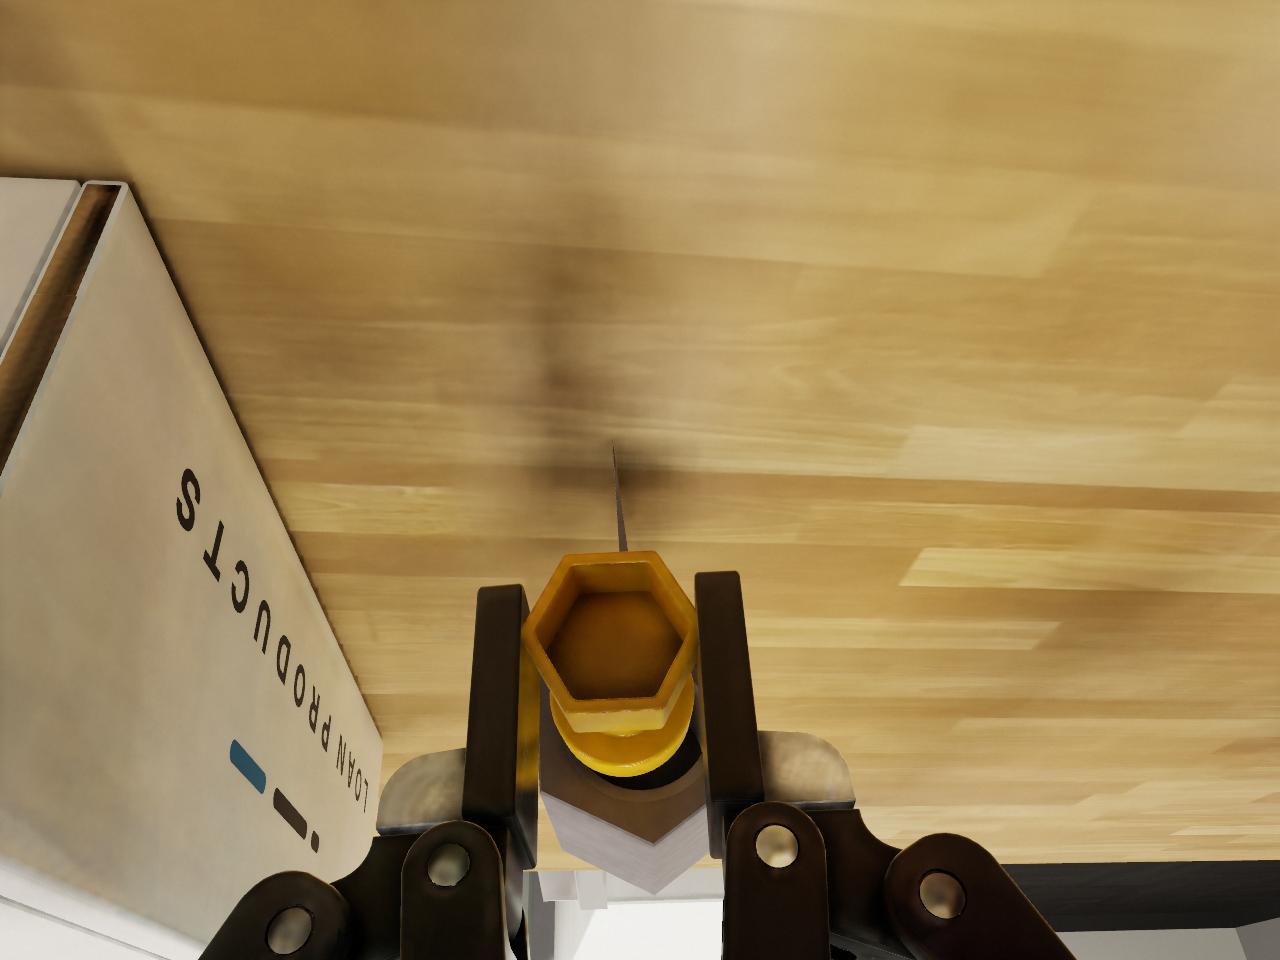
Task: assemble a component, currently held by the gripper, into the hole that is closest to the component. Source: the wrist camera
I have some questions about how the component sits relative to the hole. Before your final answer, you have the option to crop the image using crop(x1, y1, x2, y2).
crop(440, 400, 900, 860)
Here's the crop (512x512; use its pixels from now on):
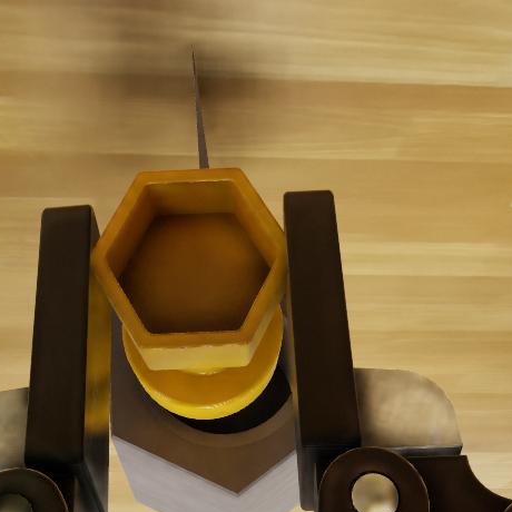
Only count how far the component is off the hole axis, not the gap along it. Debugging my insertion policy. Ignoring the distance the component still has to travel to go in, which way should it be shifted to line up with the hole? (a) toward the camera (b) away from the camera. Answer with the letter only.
a
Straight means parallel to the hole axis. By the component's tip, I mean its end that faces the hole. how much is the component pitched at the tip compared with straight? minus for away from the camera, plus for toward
-10°
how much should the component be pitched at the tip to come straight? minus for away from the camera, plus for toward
+10°
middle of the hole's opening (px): [223, 356]
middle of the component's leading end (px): [205, 342]
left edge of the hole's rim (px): [147, 362]
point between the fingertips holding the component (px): [193, 235]
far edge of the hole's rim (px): [218, 286]
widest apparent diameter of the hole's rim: 152 px
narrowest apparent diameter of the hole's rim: 147 px
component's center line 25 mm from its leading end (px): [201, 315]
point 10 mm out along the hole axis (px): [222, 338]
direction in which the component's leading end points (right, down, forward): [0.01, 0.41, 0.91]
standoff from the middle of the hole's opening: 5 mm
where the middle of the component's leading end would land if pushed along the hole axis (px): [205, 351]
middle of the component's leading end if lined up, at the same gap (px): [223, 348]
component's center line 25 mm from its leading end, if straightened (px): [200, 291]
